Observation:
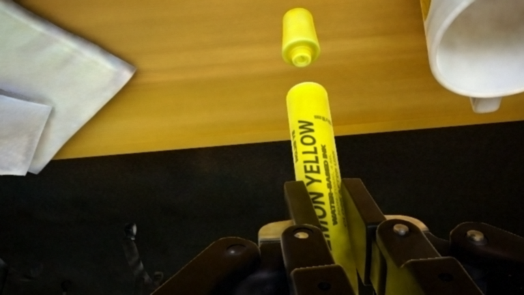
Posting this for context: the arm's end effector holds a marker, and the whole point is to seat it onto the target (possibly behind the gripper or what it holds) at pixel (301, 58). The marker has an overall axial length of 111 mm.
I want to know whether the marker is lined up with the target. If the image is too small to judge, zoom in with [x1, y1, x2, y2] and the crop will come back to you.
[230, 30, 380, 180]
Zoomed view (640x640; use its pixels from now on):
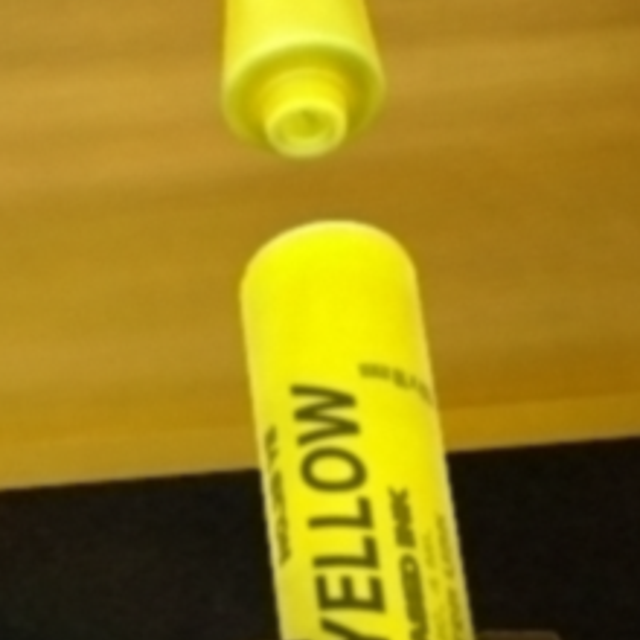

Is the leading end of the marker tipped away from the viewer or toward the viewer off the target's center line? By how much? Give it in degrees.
0°

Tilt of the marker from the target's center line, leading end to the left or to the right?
Left

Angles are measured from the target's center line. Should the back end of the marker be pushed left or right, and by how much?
Left, 2°

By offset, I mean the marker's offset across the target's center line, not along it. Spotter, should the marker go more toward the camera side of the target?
No

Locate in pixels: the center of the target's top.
(305, 121)

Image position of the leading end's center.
(325, 277)

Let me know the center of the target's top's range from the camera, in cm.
23.1 cm

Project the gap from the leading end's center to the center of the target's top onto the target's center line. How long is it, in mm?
24.8 mm

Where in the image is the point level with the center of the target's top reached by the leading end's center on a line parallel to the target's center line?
(308, 109)

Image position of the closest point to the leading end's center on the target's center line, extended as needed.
(322, 287)
